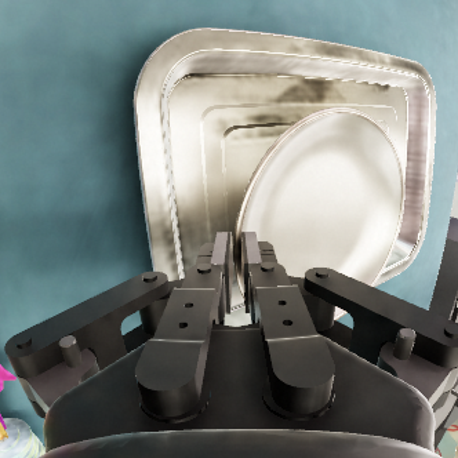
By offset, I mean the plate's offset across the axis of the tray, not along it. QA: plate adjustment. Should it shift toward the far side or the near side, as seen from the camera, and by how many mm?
Far side, 14 mm

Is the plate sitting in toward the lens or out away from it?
in

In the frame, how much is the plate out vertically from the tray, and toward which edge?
23 mm, toward the bottom edge

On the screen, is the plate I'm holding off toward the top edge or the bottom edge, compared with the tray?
bottom

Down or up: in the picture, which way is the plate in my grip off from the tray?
down
